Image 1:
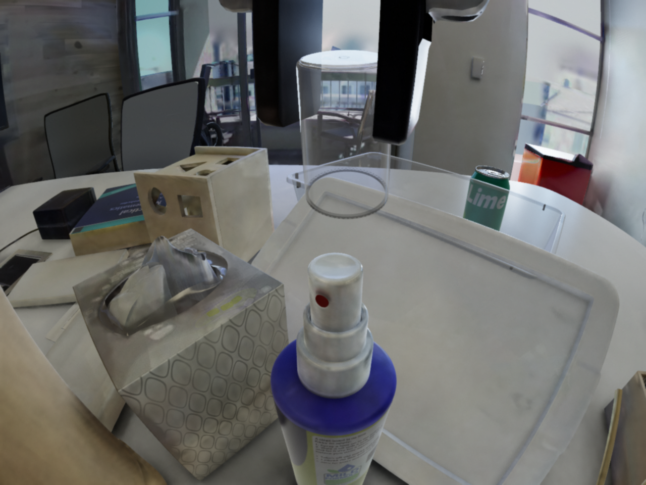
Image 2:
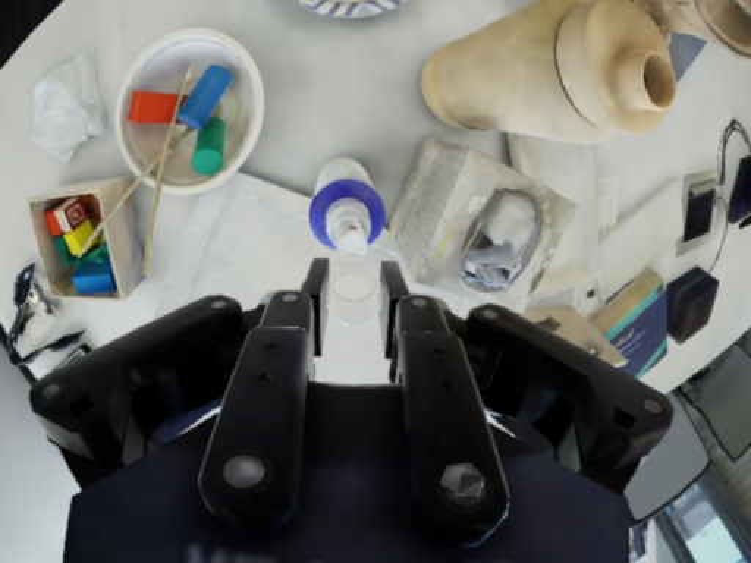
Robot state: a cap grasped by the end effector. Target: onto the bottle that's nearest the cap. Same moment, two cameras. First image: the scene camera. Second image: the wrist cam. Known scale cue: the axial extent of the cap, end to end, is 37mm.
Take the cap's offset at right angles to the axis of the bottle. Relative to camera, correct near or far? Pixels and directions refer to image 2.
Near

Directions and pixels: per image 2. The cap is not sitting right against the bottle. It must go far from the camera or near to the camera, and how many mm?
Near to the camera, by 7.7 mm.

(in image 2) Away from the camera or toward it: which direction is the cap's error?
Away from the camera.

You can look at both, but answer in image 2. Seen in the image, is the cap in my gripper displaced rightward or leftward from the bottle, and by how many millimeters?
Leftward, 1.3 mm

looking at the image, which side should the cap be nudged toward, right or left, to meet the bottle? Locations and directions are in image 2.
right

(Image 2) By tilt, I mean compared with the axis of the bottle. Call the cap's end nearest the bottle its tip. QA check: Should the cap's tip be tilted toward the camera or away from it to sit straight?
The tip should be tilted 15° toward the camera.

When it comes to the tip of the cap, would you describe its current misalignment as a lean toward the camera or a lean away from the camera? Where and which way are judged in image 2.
Away

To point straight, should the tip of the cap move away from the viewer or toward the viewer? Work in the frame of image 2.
toward
